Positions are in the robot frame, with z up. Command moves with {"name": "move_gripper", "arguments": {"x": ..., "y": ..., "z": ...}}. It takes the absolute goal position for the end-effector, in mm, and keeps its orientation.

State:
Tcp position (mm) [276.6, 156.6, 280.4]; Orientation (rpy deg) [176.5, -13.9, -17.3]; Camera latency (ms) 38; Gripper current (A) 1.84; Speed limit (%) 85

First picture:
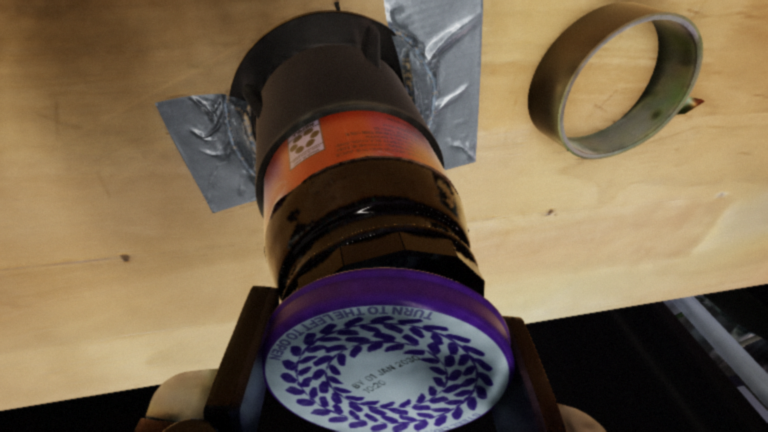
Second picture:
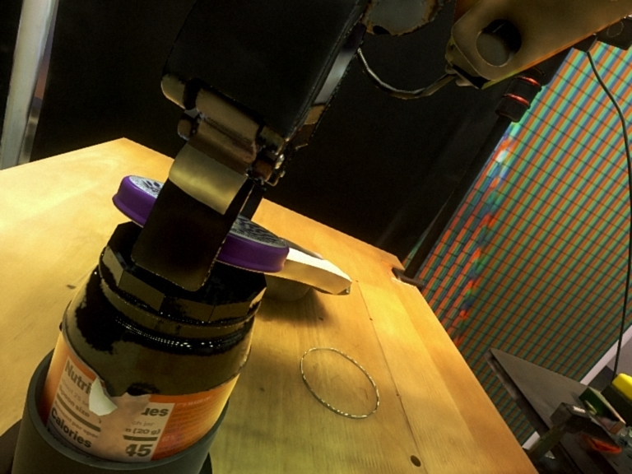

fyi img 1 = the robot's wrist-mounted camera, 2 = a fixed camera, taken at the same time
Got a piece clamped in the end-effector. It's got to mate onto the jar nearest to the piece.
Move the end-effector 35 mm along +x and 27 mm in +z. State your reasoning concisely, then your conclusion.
Now at [276.6, 156.6, 280.4]
Move by [35.0, 0.0, 27.0]
x: 276.6 + 35.0 = 311.6
y: 156.6 + 0.0 = 156.6
z: 280.4 + 27.0 = 307.4
So: {"name": "move_gripper", "arguments": {"x": 311.6, "y": 156.6, "z": 307.4}}

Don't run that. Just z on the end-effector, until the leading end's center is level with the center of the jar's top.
{"name": "move_gripper", "arguments": {"x": 276.6, "y": 156.6, "z": 271.7}}
